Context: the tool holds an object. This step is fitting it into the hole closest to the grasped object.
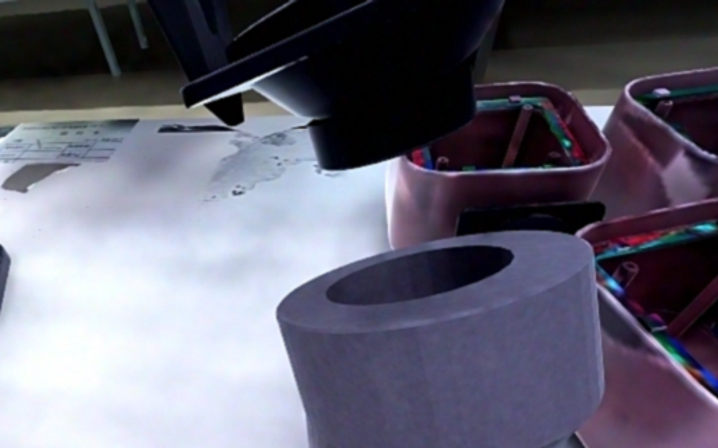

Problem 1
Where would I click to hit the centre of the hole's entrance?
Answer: x=411, y=272
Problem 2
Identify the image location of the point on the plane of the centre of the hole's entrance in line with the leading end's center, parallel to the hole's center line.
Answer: x=423, y=296
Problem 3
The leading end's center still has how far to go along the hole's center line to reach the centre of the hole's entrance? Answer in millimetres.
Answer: 30.1 mm
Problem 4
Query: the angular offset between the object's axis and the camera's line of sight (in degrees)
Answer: 80 degrees
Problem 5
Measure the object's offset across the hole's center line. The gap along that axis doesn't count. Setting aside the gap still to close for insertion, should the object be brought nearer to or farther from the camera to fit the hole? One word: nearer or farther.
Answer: farther
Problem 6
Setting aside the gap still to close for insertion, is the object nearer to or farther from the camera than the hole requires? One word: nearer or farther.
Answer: nearer
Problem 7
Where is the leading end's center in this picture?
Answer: x=392, y=142
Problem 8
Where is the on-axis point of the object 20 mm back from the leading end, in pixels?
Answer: x=367, y=17
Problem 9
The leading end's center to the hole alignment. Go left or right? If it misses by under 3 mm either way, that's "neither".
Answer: neither
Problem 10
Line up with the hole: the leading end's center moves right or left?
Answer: left
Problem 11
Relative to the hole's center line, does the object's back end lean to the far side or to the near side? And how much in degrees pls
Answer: near side, 12 degrees
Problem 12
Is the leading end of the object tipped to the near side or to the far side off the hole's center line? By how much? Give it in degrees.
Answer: far side, 12 degrees
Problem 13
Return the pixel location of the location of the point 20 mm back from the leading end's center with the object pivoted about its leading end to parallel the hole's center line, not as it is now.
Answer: x=368, y=21
